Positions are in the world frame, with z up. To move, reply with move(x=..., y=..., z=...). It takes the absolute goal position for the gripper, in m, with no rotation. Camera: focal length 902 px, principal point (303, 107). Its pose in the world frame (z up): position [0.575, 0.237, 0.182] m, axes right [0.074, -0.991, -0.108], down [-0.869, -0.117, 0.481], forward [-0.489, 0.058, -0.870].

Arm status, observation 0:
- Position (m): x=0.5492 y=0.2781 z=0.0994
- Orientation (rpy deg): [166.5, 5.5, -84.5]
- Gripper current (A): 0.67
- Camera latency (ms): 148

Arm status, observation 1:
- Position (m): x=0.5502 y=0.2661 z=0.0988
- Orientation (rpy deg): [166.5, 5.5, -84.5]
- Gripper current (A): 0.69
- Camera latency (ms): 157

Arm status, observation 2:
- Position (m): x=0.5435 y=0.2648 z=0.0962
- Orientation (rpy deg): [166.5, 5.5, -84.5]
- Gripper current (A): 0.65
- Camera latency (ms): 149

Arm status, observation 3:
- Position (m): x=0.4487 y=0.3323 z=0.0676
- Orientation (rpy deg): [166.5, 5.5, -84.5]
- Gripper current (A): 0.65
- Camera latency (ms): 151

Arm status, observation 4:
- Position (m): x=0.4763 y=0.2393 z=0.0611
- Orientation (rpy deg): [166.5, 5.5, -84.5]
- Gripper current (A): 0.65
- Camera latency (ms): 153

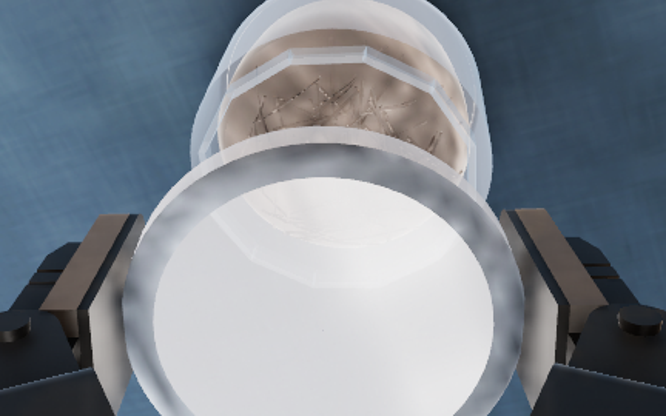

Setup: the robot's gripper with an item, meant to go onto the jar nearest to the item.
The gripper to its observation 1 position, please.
move(x=0.5502, y=0.2661, z=0.0988)
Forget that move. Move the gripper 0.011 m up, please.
move(x=0.4763, y=0.2393, z=0.0721)
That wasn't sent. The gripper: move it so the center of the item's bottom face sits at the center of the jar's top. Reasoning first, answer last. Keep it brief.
Now at x=0.4763 y=0.2393 z=0.0611
Move by x=-0.0007 y=0.0005 z=-0.0370
x: 0.4763 - 0.0007 = 0.4756
y: 0.2393 + 0.0005 = 0.2398
z: 0.0611 - 0.0370 = 0.0241
=> move(x=0.4756, y=0.2398, z=0.0241)
